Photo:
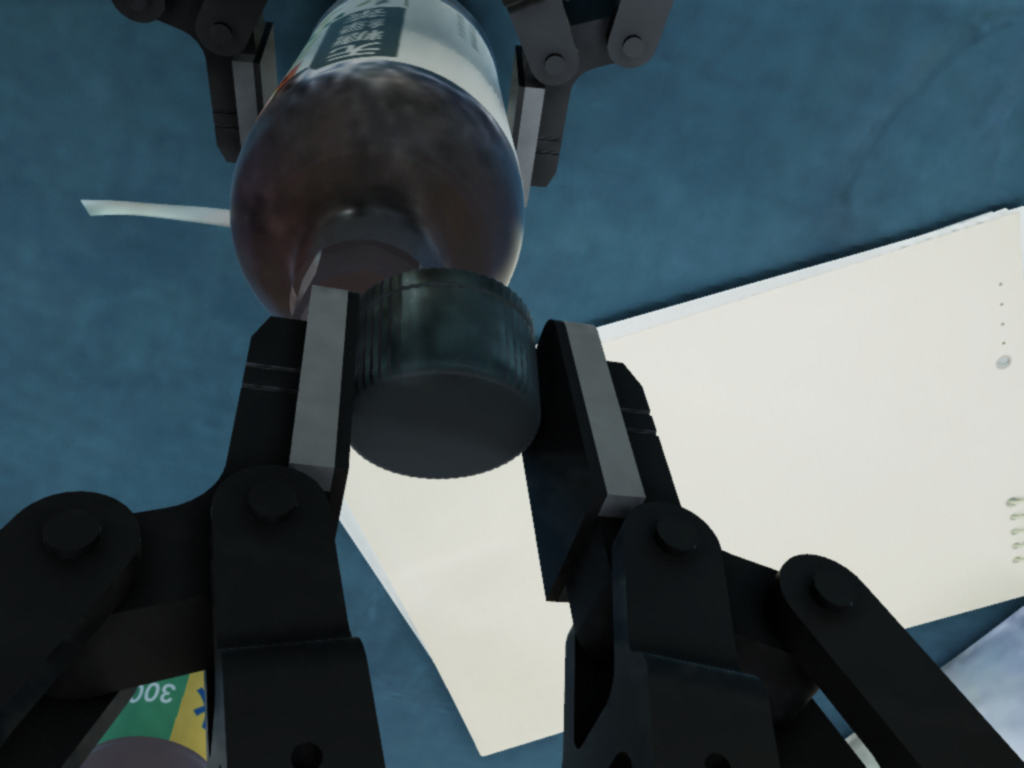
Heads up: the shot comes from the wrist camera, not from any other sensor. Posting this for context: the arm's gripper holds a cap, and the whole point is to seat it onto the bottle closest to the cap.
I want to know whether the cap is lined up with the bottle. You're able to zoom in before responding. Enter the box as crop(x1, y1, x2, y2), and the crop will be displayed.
crop(200, 20, 660, 480)
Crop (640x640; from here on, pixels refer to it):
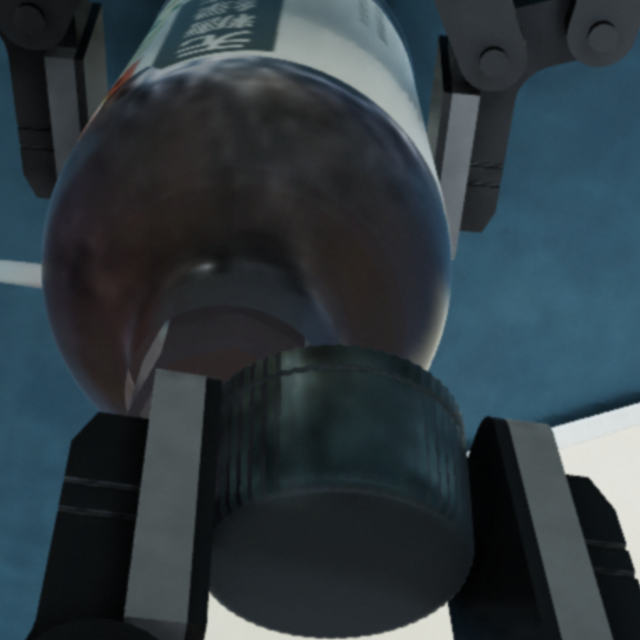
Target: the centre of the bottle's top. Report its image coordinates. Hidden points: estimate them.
(225, 424)
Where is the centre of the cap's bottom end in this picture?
(334, 435)
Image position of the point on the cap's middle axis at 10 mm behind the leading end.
(335, 504)
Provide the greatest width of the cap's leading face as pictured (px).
262
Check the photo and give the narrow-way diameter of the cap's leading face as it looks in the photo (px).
171
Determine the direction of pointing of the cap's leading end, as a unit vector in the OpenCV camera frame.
[-0.06, -0.79, 0.61]
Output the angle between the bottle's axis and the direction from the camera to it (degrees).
28
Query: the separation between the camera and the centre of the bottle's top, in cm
16.5 cm
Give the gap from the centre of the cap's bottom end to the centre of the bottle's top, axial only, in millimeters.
15.6
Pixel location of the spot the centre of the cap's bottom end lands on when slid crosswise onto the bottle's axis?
(214, 487)
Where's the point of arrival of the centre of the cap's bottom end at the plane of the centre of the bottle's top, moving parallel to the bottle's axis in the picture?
(335, 376)
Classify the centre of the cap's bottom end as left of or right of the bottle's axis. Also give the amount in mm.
13.0 mm right
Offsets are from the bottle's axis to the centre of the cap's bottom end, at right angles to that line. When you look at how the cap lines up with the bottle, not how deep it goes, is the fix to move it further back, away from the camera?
Yes
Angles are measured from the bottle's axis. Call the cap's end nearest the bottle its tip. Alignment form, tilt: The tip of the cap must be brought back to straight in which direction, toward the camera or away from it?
The tip must be brought back 21° away from the camera.
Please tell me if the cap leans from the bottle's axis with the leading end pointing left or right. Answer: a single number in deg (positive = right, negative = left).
-3
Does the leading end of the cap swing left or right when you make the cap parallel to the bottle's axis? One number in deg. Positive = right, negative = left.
3
